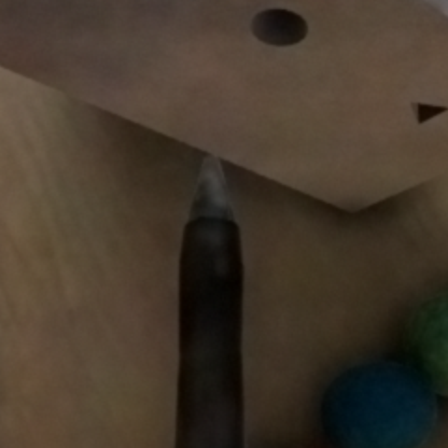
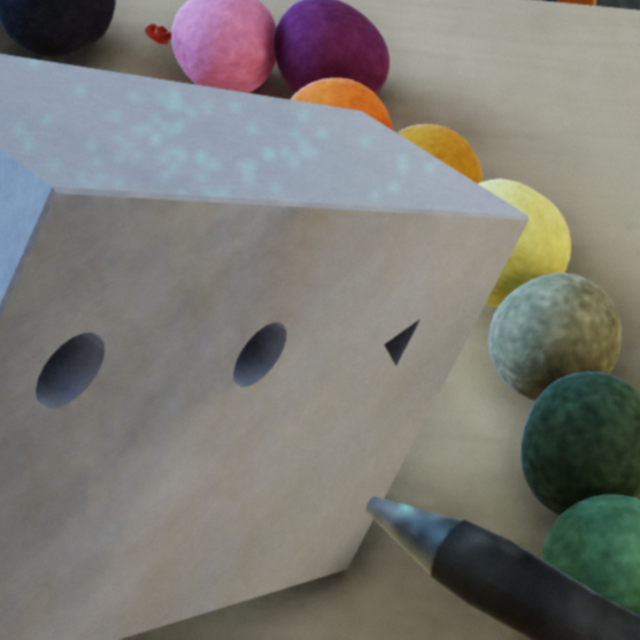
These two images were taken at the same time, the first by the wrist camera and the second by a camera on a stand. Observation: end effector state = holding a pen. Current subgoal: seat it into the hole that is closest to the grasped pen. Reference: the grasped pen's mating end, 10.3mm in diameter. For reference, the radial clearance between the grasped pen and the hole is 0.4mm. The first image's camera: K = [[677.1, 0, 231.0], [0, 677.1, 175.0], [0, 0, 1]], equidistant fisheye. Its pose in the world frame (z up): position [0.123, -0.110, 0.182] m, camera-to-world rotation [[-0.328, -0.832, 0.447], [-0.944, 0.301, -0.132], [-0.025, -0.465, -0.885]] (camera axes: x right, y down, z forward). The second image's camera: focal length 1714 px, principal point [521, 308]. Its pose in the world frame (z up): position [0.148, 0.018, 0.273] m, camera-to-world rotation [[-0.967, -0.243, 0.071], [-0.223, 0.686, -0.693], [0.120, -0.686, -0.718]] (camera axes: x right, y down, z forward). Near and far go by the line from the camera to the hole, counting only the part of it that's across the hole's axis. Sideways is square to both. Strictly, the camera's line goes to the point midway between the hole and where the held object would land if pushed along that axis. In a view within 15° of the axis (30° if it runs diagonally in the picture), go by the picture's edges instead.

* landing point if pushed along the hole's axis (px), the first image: [229, 23]
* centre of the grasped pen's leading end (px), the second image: [369, 503]
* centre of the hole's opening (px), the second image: [260, 354]
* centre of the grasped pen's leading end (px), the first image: [211, 158]
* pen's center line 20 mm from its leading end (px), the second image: [492, 573]

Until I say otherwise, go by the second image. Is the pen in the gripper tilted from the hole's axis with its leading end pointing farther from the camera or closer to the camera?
closer

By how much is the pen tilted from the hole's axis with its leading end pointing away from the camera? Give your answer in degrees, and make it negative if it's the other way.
-3
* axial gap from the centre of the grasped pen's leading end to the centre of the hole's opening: 30 mm

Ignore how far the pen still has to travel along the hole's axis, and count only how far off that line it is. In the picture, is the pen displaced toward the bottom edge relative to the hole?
Yes

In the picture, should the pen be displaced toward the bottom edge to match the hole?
No

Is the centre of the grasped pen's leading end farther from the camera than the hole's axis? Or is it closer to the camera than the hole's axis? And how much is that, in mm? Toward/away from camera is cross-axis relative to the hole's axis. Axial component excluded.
5 mm closer
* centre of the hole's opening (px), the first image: [279, 28]
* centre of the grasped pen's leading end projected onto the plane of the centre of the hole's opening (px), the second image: [213, 388]
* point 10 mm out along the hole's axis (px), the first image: [275, 69]

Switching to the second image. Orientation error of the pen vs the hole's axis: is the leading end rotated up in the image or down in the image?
down
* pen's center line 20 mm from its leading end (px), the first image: [212, 268]

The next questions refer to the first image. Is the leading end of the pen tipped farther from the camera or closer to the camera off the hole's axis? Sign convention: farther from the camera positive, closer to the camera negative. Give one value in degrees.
1
